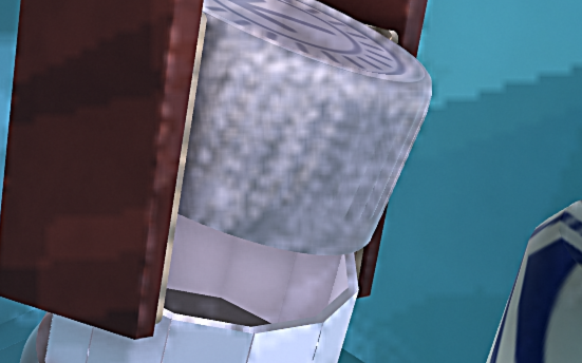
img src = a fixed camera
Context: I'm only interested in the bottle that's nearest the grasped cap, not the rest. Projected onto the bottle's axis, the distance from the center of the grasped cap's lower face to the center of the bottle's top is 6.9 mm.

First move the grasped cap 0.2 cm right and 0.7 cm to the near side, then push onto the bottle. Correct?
Not yet. Swing the grasped cap's rear end 9.4° left and 11.8° to the near side, pivoting on its leading end. Then make that move, and push it straight on.
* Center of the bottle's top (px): [214, 243]
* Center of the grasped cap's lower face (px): [213, 172]
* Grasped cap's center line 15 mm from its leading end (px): [255, 74]
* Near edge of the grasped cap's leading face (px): [206, 226]
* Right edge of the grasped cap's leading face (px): [370, 235]
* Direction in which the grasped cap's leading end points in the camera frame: [-0.37, 0.89, 0.28]
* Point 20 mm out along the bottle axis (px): [244, 114]
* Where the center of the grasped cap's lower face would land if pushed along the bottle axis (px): [204, 214]
